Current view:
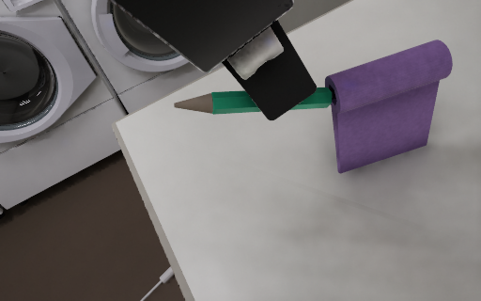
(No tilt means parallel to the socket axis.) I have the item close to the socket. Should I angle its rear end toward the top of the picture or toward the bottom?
Bottom

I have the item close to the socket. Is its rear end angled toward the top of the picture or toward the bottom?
Top

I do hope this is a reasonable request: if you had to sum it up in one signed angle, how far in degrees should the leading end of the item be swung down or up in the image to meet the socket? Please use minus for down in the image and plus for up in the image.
+14.3°

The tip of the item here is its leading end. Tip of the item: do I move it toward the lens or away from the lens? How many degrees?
Toward the lens, 12.1°
